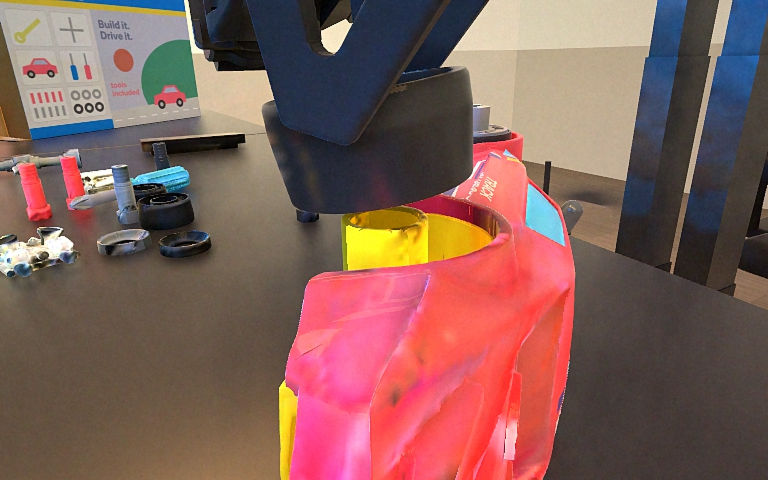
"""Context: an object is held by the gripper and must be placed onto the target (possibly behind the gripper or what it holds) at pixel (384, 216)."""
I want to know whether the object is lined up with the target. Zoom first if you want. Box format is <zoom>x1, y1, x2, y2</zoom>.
<zoom>230, 20, 540, 330</zoom>
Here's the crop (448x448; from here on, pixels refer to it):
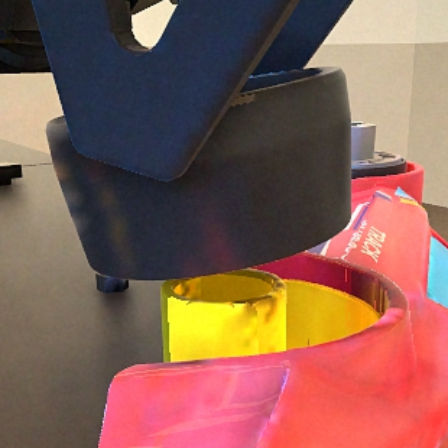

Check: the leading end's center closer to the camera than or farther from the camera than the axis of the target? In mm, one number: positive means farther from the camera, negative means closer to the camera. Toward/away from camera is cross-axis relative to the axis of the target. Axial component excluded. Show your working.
Leading end at (218, 234), target at (223, 283)
Gap along the axis ≈ 5.9 mm
Pushed straight on, it lands at (219, 268)
Its miss has a component of 15.3 px farther from the camera
Scale that way ≈ 1.78 px/mm
Offset = 15.3 / 1.78 = 8.6 mm
Answer: 8.6

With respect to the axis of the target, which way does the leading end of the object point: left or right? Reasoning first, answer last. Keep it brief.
Leading end at (218, 234)
10 mm back along its center line: (208, 175)
If it were straight, that would be at (217, 174)
The difference has a component of 9.5 px left
At about 6.15 px/mm, that's 9.5 / 6.15 = 1.5 mm
Its tail end leans asin(1.5 / 10) = 9° that way, so its leading end points right
Answer: right

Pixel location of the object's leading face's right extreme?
(350, 212)

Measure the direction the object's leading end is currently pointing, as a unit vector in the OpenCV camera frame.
[0.17, 0.92, 0.36]

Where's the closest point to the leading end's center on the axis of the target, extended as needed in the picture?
(222, 247)
